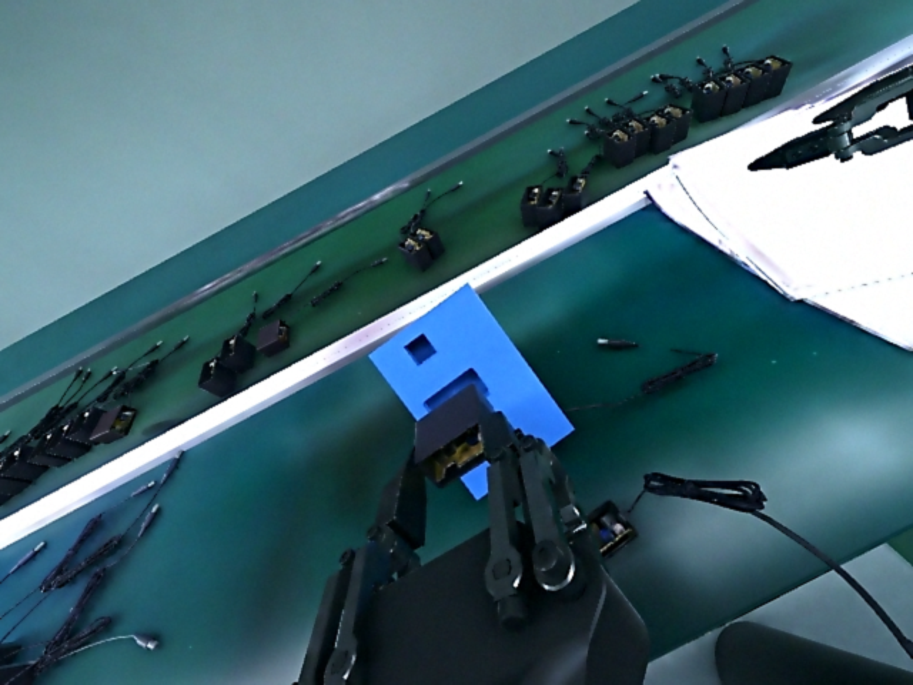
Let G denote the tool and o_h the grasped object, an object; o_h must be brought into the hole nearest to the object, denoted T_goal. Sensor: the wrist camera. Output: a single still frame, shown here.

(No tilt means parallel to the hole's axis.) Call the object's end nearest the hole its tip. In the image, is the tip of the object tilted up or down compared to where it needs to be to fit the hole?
up
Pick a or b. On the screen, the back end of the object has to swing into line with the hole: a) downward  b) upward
b
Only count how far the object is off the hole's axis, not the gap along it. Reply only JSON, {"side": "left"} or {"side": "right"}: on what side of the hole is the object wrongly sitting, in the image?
{"side": "left"}
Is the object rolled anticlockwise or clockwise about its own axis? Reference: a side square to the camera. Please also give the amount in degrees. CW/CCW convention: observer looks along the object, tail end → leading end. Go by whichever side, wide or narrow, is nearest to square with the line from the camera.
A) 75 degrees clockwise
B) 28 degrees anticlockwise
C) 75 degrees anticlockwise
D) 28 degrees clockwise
B
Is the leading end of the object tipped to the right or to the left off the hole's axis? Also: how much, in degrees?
left, 5 degrees
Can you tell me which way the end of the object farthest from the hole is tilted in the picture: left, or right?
Right
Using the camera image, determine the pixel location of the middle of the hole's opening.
(456, 398)
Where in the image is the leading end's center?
(454, 414)
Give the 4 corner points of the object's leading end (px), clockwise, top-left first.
(413, 421), (472, 381), (494, 406), (437, 445)
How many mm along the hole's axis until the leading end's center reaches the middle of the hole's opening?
Can't tell exactly when looking along the axis: probably 19 to 46 mm. A side view would help.
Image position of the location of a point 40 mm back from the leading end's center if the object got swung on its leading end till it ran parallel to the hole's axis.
(455, 433)
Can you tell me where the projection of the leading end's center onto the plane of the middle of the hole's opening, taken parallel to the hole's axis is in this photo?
(453, 400)
